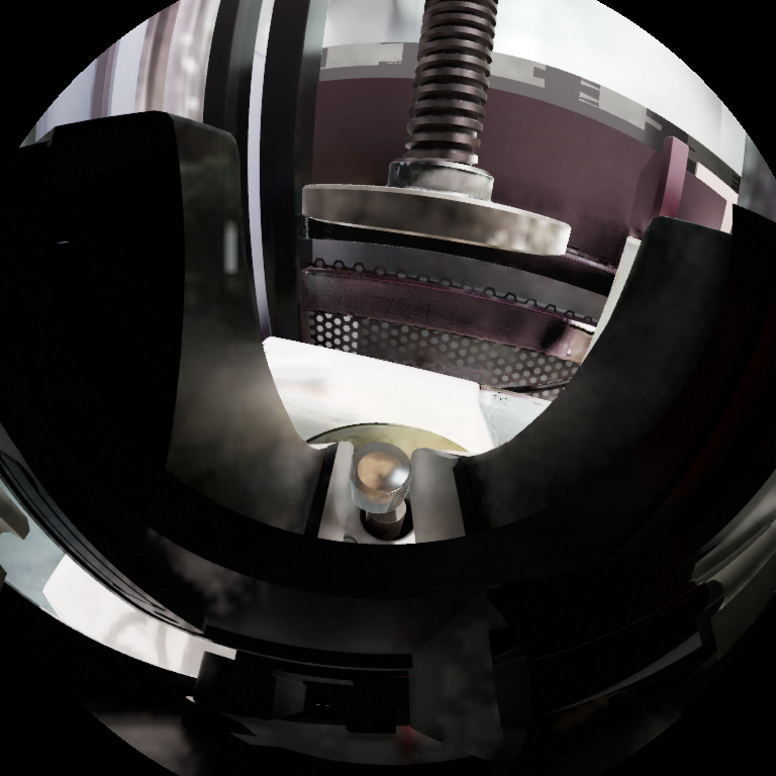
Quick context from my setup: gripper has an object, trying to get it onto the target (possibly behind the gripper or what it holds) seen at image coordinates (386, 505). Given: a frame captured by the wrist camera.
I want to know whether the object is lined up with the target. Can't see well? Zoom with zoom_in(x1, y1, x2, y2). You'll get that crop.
zoom_in(340, 440, 450, 550)
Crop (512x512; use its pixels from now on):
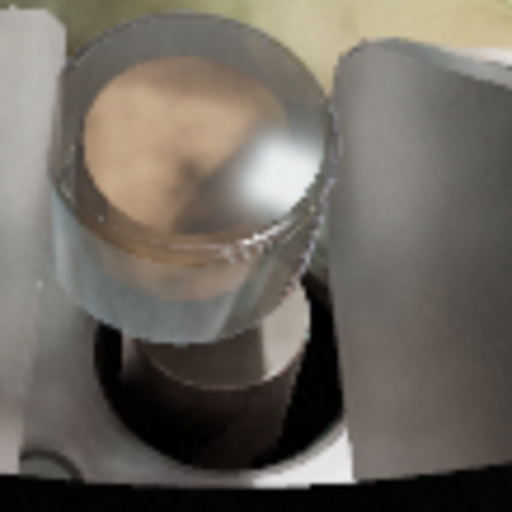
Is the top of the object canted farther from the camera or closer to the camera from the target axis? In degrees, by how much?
5° closer
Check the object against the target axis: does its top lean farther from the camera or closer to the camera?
closer
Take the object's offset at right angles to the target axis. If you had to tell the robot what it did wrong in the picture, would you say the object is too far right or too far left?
I'd say it's too far left.
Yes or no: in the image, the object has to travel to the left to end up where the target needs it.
No
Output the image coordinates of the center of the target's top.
(218, 308)
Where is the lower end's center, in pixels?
(177, 222)
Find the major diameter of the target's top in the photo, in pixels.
188
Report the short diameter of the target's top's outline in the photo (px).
157
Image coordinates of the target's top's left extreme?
(125, 295)
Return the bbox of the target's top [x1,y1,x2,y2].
[124, 231, 312, 388]
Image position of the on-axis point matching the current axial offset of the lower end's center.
(232, 226)
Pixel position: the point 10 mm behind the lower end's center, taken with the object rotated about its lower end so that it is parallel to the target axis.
(184, 159)
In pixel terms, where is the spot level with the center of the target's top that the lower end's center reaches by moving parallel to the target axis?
(168, 304)
